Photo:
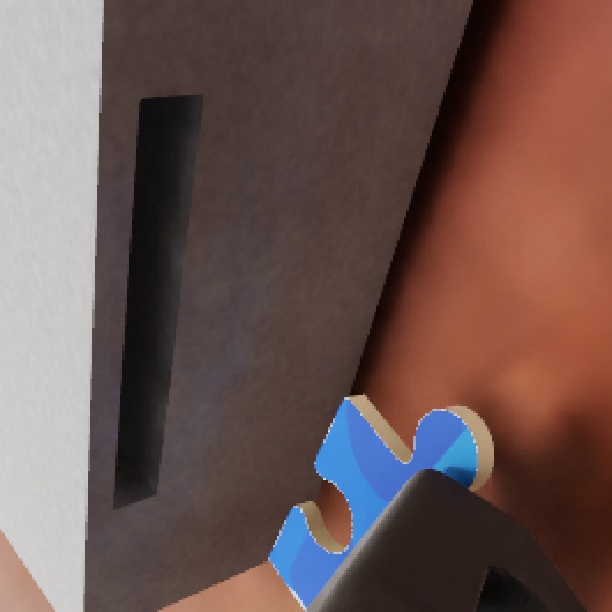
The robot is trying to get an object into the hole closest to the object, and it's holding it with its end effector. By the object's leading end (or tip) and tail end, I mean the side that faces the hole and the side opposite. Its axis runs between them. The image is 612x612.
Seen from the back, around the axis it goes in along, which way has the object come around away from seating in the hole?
Clockwise

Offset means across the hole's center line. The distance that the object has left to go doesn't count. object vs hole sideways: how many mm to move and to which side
3.5 mm, left

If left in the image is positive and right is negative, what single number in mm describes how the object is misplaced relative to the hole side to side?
-3.5 mm

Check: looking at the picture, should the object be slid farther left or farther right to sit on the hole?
Farther left

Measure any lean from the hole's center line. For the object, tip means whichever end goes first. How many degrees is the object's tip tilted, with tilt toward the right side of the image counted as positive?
3°

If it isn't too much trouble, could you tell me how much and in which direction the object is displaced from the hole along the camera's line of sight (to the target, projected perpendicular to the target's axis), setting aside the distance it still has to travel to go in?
21.1 mm away from the camera

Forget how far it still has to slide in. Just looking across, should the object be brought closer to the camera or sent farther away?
closer
